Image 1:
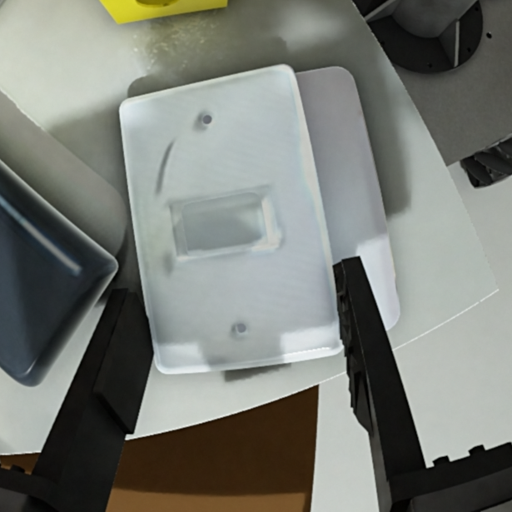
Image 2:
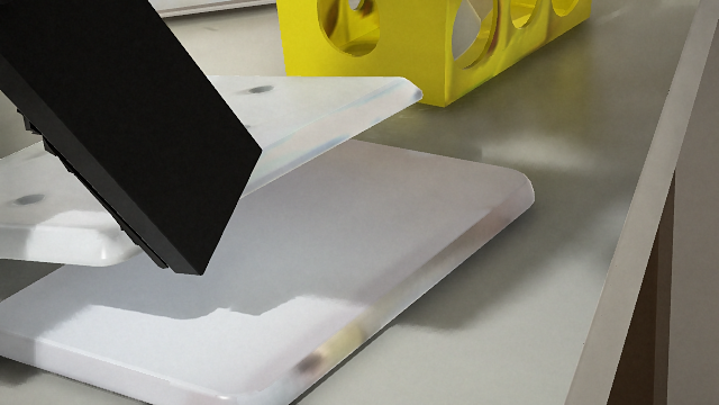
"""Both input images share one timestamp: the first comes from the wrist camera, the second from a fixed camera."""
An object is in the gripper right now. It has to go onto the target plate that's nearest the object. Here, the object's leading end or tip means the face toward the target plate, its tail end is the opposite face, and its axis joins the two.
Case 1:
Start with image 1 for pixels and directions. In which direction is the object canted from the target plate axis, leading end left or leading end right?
right
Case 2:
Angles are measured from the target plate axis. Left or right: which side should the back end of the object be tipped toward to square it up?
Right
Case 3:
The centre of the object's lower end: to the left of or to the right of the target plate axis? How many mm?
left, 30.4 mm
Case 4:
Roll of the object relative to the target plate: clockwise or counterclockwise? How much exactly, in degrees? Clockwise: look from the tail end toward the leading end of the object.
0 deg
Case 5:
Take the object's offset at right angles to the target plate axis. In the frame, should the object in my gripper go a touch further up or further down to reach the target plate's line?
up
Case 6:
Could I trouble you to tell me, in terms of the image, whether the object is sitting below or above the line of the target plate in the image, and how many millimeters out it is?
Below, 3.8 mm
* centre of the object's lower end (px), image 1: (226, 223)
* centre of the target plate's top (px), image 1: (303, 211)
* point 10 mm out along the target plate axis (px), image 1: (307, 211)
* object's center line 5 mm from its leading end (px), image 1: (223, 223)
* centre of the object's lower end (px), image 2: (160, 167)
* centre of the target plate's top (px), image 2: (276, 239)
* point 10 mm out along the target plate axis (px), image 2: (273, 195)
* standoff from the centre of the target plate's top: 10.3 mm
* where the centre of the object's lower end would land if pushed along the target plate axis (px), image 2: (165, 210)
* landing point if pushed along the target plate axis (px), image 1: (226, 223)
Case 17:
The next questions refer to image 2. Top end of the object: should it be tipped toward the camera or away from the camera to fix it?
toward
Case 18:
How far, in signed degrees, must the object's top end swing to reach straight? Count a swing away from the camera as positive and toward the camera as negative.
-6°
